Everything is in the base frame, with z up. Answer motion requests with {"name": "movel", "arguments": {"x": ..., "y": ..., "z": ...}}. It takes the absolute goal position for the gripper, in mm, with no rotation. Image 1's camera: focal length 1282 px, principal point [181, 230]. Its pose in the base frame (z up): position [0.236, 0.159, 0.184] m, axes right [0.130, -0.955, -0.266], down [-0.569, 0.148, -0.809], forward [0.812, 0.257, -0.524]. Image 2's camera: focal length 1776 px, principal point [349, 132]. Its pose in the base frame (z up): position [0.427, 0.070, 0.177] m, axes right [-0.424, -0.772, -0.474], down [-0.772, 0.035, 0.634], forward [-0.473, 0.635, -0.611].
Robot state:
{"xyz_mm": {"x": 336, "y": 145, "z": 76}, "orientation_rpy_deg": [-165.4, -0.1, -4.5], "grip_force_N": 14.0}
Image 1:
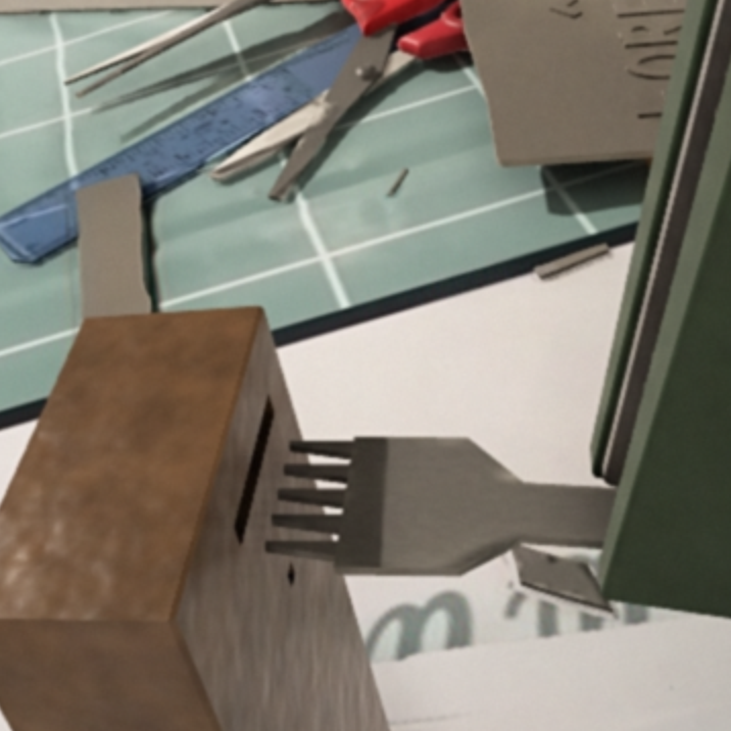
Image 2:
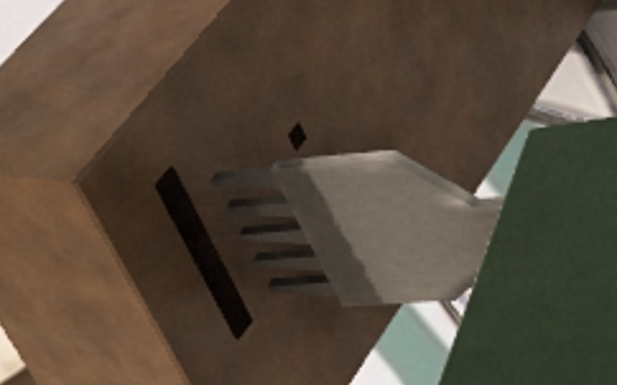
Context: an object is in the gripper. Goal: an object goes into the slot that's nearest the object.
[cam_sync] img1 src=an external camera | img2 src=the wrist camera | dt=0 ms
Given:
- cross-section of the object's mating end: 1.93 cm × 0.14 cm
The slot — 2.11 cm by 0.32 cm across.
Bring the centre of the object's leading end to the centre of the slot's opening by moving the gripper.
{"name": "movel", "arguments": {"x": 337, "y": 146, "z": 80}}
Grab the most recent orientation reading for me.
[-165.4, -0.1, -4.5]
